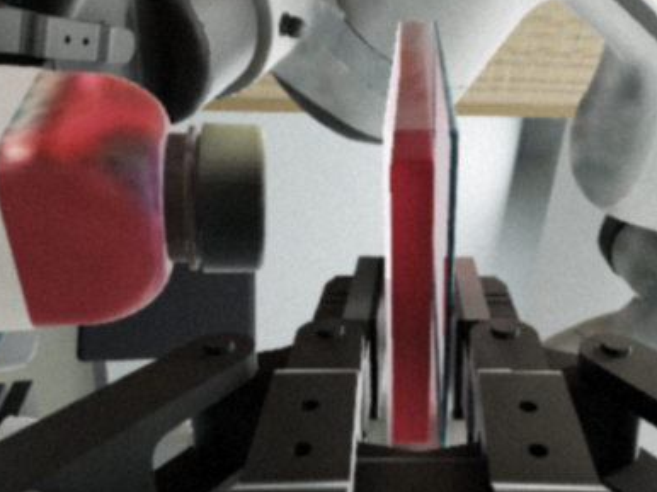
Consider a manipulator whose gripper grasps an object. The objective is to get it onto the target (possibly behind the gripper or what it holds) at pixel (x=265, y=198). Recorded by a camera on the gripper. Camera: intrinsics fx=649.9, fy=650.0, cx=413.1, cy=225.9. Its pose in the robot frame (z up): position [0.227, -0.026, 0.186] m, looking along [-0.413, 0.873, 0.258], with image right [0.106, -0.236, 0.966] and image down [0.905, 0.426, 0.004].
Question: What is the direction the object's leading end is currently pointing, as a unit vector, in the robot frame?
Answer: [-0.11, 0.23, -0.97]
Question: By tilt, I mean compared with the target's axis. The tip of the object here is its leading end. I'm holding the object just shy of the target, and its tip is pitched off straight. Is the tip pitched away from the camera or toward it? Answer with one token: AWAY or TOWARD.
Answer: AWAY
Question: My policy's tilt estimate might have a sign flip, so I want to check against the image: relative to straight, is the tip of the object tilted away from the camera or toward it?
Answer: The tip is tilted away from the camera.
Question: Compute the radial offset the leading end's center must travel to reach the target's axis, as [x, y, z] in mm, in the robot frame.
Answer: [-5.9, 7.7, 0.0]
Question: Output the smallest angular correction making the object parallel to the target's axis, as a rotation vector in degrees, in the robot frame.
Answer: [-14, -7, 0]
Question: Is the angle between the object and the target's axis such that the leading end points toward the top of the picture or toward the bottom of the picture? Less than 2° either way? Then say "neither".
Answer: neither
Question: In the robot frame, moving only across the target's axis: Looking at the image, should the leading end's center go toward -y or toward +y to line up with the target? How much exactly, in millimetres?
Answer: 7.7 mm +y
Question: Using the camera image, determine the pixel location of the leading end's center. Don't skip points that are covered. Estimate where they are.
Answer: (394, 205)
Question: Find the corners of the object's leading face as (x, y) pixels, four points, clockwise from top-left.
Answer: (399, 20), (400, 237), (388, 485), (382, 132)
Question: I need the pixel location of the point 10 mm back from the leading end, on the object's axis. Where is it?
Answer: (428, 206)
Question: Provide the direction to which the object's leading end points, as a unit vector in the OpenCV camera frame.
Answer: [-1.00, -0.01, 0.00]
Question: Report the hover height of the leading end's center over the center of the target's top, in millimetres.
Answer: 37.1
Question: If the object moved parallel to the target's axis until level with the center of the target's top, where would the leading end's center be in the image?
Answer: (266, 204)
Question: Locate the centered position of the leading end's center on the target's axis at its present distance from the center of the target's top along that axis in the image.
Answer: (387, 200)
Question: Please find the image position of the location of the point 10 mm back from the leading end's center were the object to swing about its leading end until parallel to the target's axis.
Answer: (427, 206)
